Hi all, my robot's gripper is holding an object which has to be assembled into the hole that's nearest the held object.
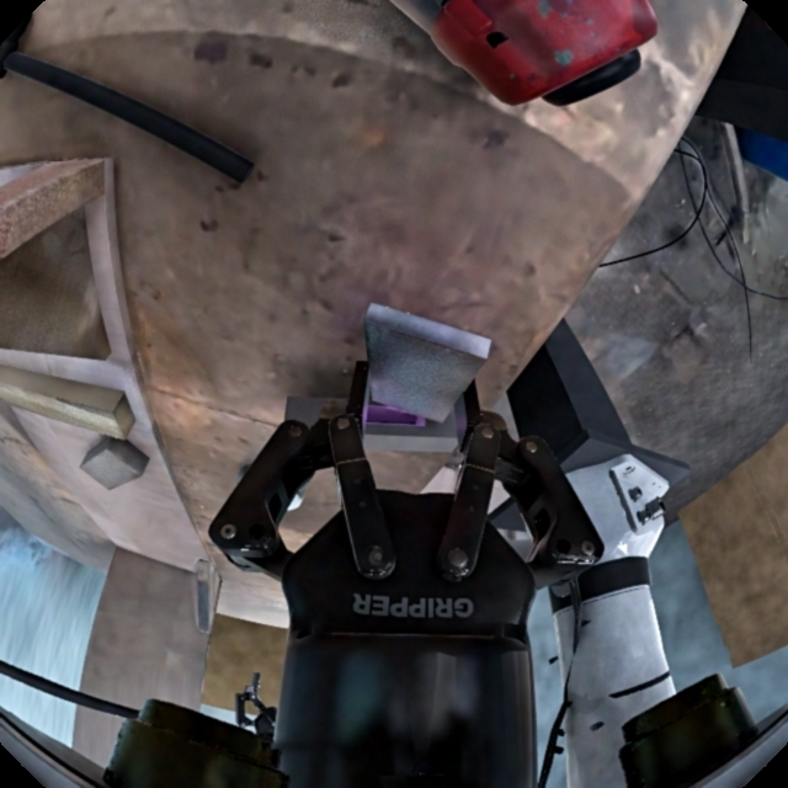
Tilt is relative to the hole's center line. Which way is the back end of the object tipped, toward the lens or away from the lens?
Toward the lens
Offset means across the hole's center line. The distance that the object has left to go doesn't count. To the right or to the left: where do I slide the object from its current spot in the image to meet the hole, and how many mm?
To the left, 16.8 mm
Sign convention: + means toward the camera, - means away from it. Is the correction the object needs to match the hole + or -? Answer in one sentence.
The correction is +.
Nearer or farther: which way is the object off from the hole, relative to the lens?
Farther
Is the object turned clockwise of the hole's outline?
Yes.
